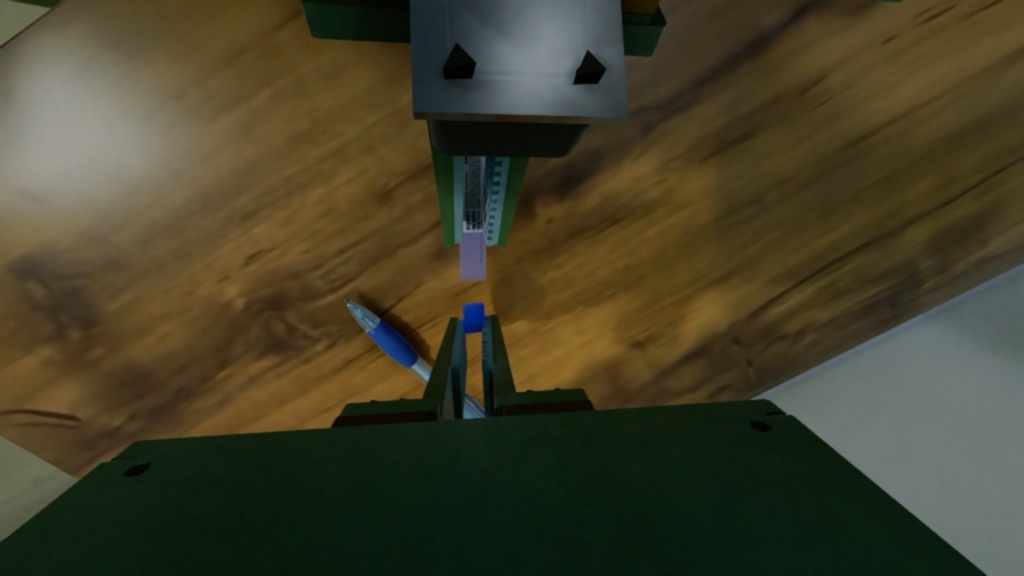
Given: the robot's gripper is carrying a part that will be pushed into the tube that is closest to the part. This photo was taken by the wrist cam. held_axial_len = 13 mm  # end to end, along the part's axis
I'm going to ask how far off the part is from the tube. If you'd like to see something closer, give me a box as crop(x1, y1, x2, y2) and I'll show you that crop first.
crop(430, 250, 530, 350)
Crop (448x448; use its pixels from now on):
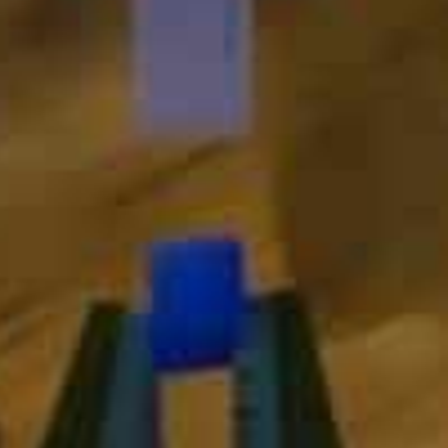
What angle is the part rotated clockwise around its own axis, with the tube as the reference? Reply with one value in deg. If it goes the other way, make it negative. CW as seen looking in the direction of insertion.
5
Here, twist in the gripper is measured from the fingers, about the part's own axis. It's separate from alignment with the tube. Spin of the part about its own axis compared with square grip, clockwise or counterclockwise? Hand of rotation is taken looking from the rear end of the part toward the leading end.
clockwise
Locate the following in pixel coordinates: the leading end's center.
(193, 244)
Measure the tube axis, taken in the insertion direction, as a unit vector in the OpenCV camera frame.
[0.04, -0.90, -0.44]
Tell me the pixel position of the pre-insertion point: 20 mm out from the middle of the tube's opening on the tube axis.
(192, 309)
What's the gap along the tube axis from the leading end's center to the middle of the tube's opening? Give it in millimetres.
12.5 mm
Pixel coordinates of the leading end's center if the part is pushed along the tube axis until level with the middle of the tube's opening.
(193, 129)
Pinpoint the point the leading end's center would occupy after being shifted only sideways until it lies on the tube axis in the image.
(192, 243)
